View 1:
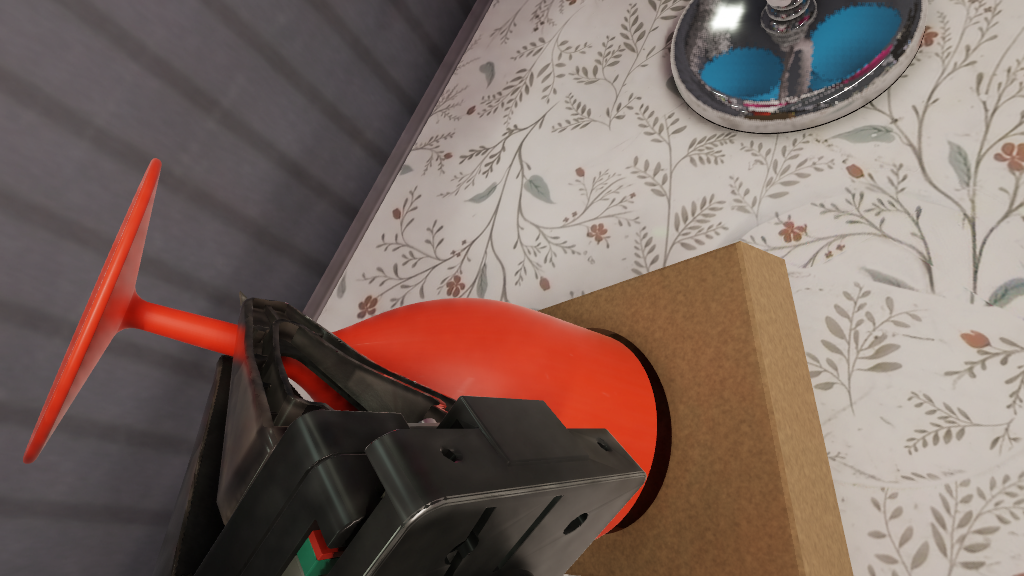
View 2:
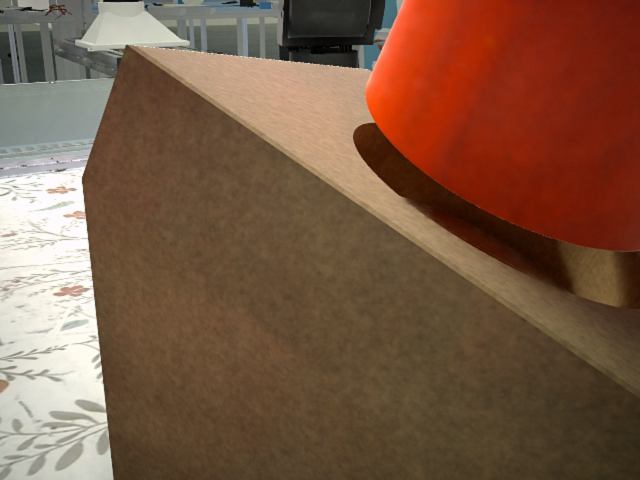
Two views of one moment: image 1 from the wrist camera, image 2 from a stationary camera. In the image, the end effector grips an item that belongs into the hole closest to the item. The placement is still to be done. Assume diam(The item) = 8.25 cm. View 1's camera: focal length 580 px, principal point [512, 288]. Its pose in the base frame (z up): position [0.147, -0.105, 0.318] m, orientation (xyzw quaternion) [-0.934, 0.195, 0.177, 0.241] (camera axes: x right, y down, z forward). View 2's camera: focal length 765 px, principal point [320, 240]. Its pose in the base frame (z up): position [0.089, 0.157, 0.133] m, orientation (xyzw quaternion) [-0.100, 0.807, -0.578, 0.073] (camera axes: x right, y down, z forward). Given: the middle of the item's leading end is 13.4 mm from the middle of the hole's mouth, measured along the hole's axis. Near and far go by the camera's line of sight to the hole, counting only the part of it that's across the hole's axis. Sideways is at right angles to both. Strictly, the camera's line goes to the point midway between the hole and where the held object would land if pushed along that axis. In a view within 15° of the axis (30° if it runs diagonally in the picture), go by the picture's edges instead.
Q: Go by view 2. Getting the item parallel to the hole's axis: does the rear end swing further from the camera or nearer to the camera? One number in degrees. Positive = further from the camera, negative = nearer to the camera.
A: 11
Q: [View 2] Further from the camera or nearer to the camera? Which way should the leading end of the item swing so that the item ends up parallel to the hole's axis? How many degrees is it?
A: 11 degrees nearer
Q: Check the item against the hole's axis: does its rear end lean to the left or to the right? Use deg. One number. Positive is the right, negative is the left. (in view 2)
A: -1
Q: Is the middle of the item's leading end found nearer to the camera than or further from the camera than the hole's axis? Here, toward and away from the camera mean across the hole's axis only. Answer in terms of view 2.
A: Further
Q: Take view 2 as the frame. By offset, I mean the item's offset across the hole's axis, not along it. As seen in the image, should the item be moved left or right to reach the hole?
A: Right
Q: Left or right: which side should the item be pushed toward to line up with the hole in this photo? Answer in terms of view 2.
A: right
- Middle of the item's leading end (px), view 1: [573, 433]
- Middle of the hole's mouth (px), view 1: [585, 427]
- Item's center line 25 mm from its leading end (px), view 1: [527, 420]
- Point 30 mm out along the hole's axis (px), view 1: [534, 426]
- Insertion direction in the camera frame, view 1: [0.75, 0.16, 0.65]
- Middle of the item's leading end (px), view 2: [519, 147]
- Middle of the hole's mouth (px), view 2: [506, 204]
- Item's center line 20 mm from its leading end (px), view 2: [558, 75]
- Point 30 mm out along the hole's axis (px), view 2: [570, 97]
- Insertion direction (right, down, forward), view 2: [-0.41, 0.83, 0.39]
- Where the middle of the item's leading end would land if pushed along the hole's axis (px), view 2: [492, 192]
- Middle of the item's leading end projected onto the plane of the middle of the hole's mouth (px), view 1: [595, 433]
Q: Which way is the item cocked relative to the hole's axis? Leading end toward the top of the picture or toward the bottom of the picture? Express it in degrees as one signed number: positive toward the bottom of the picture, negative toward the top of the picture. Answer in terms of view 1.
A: 11
